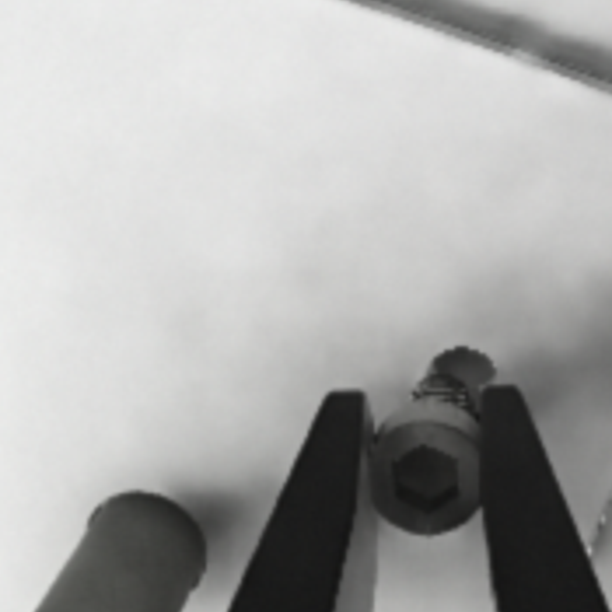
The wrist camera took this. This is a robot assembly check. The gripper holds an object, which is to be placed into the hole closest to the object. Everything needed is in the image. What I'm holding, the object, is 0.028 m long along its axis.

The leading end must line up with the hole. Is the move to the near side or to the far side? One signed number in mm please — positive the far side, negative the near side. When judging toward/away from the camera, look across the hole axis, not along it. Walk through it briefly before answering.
Leading end at (440, 405), hole at (462, 382)
Gap along the axis ≈ 0.6 mm
Pushed straight in, it lands at (441, 403)
Its miss has a component of 24.1 px to the far side
Scale that way ≈ 7.5 px/mm
Offset = 24.1 / 7.5 = 3.2 mm
=> -3.2
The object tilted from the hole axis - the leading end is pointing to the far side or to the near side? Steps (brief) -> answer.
If it were straight, the object would be seen about 23° from end-on
It's seen about 16° from end-on
Its tail end leans 23 - 16 = 7° to the near side, so its leading end points to the far side
=> far side
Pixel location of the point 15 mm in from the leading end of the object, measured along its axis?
(433, 441)
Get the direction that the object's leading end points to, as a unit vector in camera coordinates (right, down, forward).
[0.02, -0.26, 0.97]
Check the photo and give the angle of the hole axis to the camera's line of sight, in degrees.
22
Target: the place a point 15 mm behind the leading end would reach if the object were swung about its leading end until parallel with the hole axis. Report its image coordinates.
(430, 455)
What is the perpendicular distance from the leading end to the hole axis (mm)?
3.8
